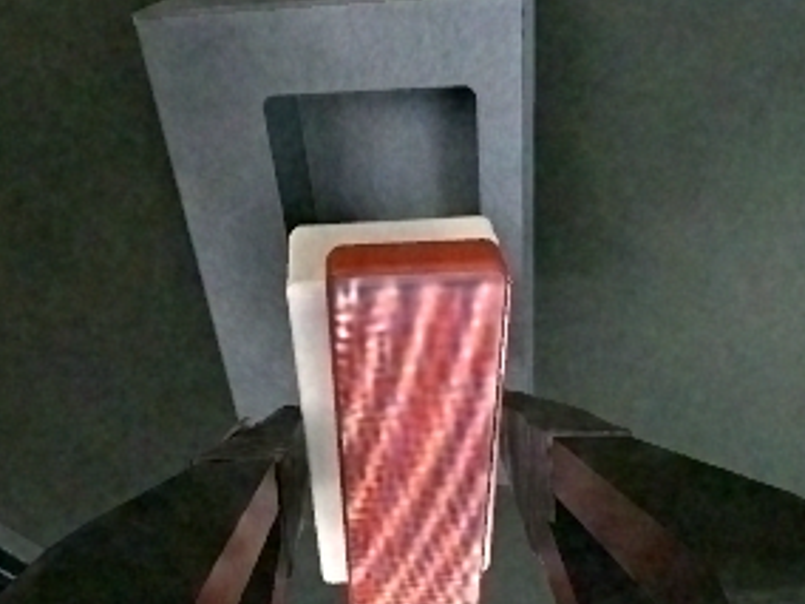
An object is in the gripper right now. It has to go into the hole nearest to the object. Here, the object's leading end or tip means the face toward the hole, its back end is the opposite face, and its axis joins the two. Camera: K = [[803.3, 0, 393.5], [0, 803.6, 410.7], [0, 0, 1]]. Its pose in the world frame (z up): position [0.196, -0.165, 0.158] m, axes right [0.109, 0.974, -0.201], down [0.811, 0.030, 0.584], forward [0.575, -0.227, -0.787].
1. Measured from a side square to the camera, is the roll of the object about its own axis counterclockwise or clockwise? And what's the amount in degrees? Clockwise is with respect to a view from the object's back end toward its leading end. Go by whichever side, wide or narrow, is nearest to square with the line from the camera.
Clockwise, 4 degrees
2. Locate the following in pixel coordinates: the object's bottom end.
(395, 381)
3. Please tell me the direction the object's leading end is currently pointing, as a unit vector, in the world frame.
[-0.08, -0.27, -0.96]
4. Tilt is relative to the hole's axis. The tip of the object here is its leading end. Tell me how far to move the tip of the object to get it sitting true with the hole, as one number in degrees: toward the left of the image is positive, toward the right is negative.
-16°
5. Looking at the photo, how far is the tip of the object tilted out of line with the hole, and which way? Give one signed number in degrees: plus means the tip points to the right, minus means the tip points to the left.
-16°
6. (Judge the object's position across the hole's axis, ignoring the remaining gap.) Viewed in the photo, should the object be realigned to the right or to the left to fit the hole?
Left
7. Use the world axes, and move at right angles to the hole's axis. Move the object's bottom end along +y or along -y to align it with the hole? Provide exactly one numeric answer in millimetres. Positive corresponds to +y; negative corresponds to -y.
-1.4
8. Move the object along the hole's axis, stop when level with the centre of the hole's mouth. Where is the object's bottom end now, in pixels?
(403, 359)
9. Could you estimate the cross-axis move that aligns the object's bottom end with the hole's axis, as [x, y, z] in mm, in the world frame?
[-16.4, -1.4, 0.0]
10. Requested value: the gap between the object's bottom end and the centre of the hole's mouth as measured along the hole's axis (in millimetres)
8.4 mm
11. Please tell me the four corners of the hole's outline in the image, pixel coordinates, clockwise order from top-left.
(260, 95), (476, 84), (489, 440), (323, 432)
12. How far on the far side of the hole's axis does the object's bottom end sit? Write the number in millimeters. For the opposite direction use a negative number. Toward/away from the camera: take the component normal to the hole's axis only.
14.2
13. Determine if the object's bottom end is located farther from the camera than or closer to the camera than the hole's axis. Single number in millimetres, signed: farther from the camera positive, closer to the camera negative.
14.2
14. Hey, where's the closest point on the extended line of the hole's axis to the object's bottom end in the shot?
(378, 307)
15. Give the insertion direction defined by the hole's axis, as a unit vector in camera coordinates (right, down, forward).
[0.20, -0.58, 0.79]
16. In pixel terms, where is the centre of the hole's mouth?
(387, 286)
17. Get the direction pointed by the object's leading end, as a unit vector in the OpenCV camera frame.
[-0.07, -0.63, 0.77]
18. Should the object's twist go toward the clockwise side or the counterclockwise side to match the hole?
counterclockwise
